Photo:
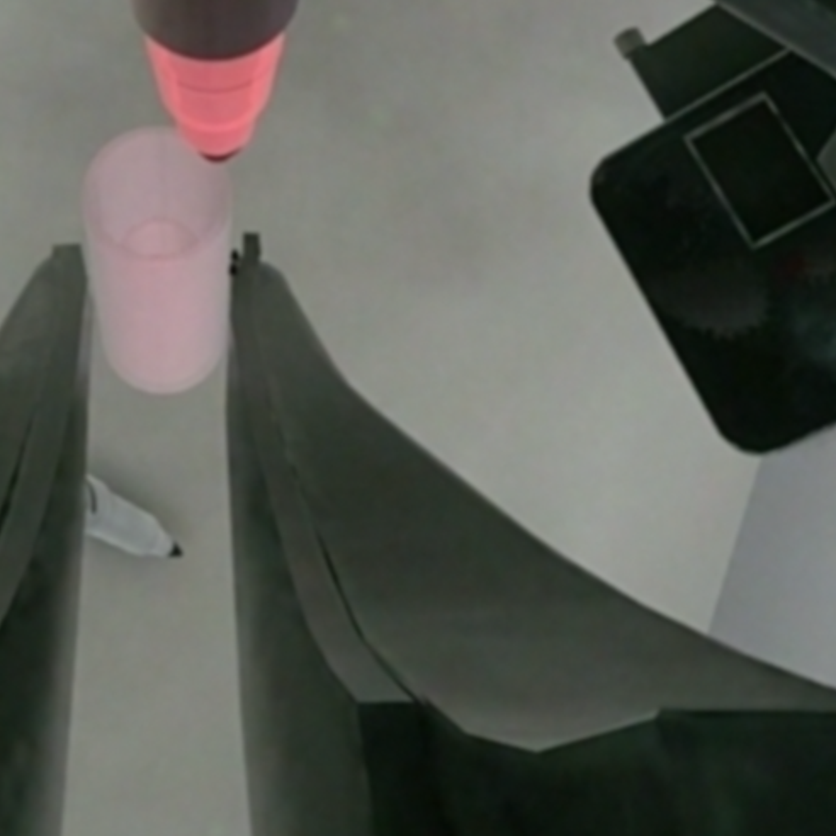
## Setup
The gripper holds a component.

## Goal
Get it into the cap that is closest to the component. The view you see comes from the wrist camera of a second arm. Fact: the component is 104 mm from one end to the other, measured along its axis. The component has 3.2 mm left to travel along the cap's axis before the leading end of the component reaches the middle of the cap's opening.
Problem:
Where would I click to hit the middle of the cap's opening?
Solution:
(156, 193)
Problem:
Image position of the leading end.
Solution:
(219, 152)
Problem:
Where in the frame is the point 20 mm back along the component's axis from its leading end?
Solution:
(218, 34)
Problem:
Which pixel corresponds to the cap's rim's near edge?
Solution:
(155, 255)
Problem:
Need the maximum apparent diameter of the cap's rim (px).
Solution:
129 px
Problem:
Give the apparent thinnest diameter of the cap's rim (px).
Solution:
120 px
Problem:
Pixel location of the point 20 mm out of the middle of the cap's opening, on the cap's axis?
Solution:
(151, 85)
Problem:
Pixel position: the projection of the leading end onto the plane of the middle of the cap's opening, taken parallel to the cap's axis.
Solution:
(218, 168)
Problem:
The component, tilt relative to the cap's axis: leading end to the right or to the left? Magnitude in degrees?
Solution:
Right, 1 deg
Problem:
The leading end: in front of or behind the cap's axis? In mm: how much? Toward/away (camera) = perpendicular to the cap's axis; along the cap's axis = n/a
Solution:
Behind, 2.3 mm
